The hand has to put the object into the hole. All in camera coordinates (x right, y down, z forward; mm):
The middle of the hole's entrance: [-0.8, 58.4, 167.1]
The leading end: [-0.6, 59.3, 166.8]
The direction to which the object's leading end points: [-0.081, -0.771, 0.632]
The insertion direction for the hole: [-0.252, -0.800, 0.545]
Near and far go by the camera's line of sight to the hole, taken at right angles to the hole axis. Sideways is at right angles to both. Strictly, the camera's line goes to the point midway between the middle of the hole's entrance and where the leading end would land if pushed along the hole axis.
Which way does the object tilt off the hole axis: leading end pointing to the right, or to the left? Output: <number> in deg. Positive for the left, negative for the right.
-10
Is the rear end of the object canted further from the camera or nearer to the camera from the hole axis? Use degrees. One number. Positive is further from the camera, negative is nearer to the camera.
-6
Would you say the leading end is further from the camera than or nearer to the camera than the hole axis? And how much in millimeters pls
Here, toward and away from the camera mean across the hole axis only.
0.2 mm further
